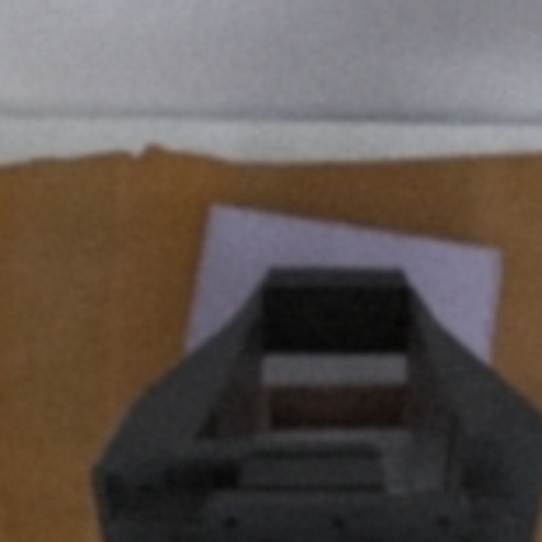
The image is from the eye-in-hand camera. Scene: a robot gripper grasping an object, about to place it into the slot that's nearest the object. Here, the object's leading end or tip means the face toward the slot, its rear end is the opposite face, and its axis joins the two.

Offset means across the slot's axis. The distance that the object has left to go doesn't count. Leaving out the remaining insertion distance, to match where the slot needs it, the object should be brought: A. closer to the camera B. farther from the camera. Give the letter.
A

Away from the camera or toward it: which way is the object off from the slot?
away
